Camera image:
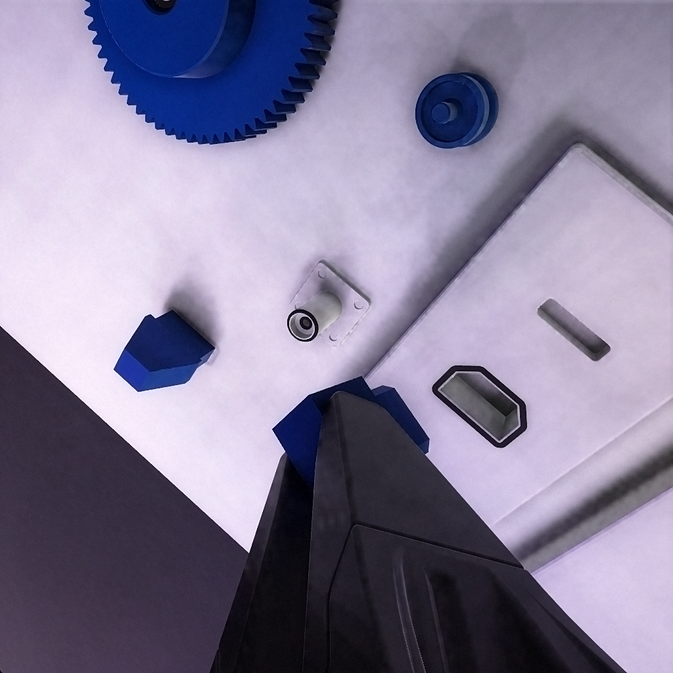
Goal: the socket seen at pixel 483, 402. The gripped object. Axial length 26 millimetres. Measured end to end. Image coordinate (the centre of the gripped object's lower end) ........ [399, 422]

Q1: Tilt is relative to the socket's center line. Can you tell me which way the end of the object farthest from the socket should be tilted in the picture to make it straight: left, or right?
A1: Right
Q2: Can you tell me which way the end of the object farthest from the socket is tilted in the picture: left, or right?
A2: Left
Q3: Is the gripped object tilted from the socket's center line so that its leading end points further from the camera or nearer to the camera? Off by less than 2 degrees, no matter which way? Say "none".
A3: Further
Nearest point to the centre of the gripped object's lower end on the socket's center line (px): [464, 453]
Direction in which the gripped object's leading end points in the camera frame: [0.60, -0.15, 0.79]
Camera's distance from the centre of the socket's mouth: 13.7 cm
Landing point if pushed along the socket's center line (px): [426, 377]
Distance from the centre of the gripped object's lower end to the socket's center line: 14.6 mm
